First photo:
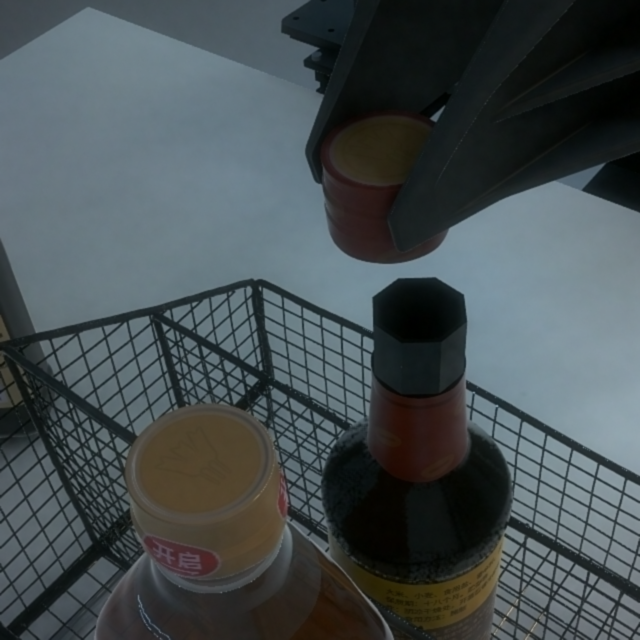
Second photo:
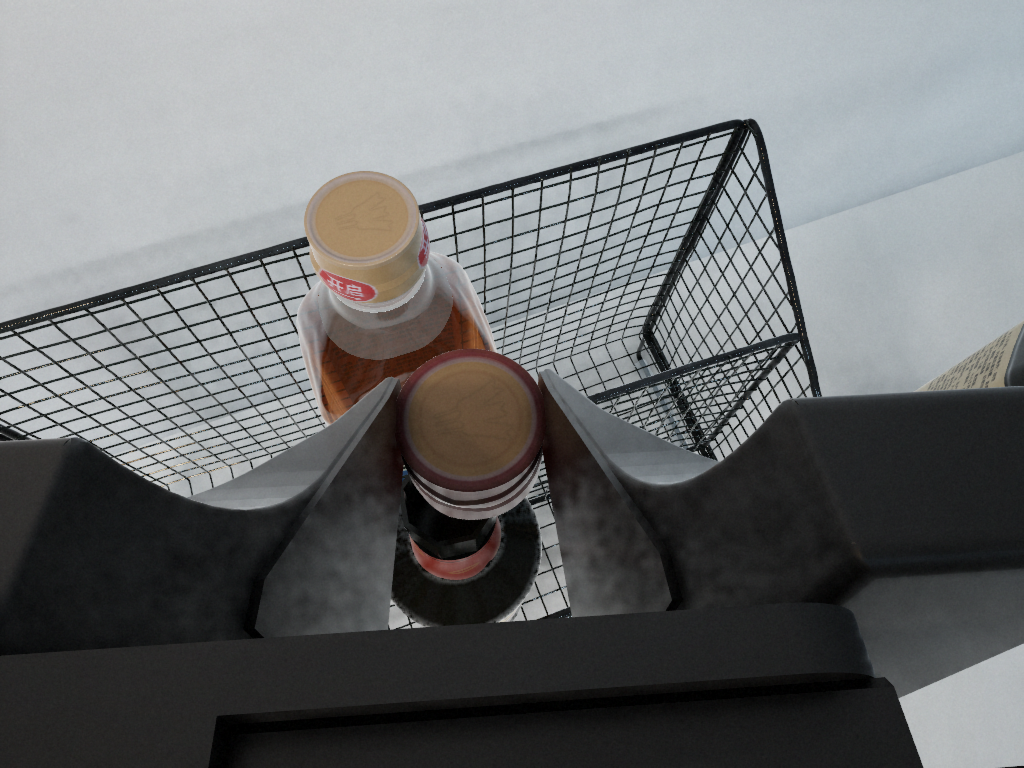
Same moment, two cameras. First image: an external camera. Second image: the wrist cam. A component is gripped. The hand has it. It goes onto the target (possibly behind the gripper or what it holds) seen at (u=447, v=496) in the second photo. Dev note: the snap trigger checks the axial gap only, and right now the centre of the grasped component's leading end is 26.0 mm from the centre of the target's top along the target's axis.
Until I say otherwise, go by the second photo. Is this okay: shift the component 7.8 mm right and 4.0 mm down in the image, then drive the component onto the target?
No. That move goes the wrong way. Tilt the component's rear end 2.3° down in the image, pivoting on its leading end. Shift the component 7.8 mm left and 4.0 mm down in the image. Then guide it straight on.
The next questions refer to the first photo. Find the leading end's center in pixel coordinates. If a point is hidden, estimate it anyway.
[389, 225]
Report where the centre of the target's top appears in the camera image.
[418, 309]
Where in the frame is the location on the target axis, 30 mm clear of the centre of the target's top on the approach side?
[420, 223]
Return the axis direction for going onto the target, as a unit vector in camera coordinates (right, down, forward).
[0.06, 0.70, 0.71]
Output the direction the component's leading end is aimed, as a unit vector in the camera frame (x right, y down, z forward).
[0.08, 0.68, 0.73]
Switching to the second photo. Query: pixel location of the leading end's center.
[474, 454]
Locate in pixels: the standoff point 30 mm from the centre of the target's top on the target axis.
[439, 466]
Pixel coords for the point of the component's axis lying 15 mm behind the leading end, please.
[471, 432]
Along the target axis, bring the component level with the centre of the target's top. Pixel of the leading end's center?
[476, 482]
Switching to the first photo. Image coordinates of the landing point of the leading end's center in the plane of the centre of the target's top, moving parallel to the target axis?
[390, 298]
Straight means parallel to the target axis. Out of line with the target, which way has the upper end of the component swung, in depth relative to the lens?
Toward the lens
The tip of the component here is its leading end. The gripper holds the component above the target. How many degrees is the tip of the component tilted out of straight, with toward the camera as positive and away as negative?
-2.1°
